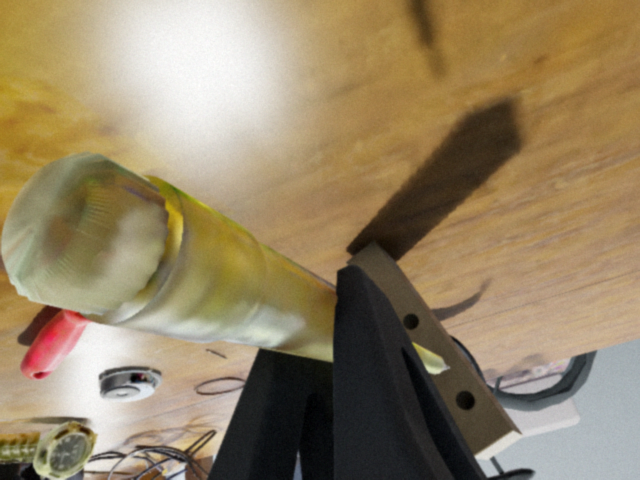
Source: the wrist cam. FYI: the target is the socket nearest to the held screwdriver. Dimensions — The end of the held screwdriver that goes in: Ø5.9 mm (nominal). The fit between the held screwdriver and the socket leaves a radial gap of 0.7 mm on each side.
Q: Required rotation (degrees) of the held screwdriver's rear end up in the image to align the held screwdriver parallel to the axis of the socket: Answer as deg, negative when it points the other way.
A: 5
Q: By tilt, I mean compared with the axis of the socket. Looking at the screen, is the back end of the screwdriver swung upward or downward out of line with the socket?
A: downward
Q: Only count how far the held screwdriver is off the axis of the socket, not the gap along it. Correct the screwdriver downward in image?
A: Yes
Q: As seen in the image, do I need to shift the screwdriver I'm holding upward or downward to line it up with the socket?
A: downward
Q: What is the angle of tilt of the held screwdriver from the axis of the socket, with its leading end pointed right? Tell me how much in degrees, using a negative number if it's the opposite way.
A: -1
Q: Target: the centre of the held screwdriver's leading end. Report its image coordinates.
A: (446, 368)
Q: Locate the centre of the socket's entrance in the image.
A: (465, 400)
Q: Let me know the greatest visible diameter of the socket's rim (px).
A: 20
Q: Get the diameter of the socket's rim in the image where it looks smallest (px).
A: 18
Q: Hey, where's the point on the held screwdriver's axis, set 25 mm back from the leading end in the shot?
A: (427, 361)
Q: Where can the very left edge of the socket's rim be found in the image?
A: (455, 400)
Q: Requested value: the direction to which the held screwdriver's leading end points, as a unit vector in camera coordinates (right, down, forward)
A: [0.45, 0.31, 0.84]
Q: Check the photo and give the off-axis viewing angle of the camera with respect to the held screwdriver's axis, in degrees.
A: 13
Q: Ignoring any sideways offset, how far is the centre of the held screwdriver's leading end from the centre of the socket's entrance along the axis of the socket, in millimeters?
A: Unclear when looking along the axis: roughly 15 to 36 mm. A look from the side would settle it.
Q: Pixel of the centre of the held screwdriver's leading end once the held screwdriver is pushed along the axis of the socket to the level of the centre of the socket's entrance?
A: (467, 383)
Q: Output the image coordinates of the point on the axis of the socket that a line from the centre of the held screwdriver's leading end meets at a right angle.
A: (443, 387)
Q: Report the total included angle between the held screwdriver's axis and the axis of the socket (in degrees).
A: 5
